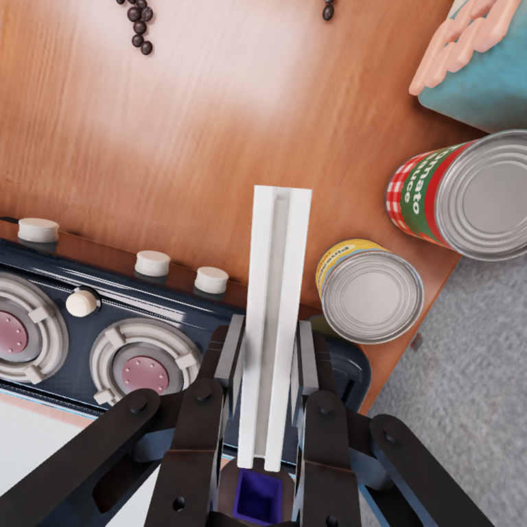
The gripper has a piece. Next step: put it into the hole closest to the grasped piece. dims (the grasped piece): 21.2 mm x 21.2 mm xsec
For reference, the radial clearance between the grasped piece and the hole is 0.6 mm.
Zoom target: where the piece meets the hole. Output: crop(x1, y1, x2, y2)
crop(120, 247, 400, 527)
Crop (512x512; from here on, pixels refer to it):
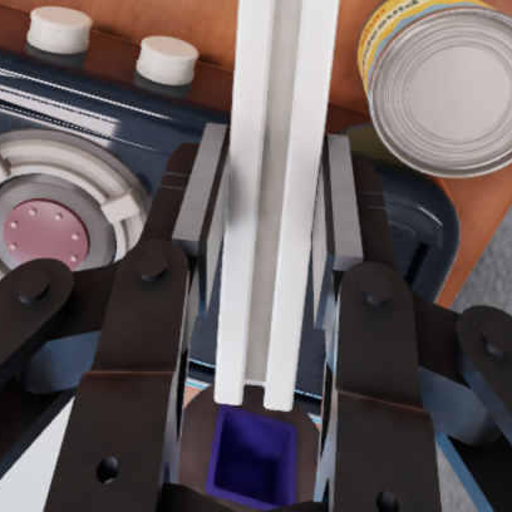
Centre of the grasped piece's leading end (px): (255,371)
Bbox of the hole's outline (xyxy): [212, 410, 290, 509]
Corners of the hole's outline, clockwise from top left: (224,410), (290,430), (288,509), (212,486)
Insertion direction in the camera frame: [-0.27, 0.93, 0.27]
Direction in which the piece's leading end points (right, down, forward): [-0.07, 0.96, 0.27]
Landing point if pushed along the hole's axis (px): (226,454)
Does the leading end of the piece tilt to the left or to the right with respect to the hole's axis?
Right
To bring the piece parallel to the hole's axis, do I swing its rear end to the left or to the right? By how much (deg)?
11 degrees right
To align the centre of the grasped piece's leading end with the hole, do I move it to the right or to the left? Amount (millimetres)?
8 mm right
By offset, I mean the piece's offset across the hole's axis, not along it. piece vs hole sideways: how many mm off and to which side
8 mm, left
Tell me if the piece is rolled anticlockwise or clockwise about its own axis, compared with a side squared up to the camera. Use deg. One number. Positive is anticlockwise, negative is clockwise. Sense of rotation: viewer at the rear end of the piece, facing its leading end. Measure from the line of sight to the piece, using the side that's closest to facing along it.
0
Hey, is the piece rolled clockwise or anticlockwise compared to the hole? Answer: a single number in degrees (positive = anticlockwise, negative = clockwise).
1
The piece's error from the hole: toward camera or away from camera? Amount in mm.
Toward camera, 4 mm.
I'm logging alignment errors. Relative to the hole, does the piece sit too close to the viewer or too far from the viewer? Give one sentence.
It sits too close to the viewer.
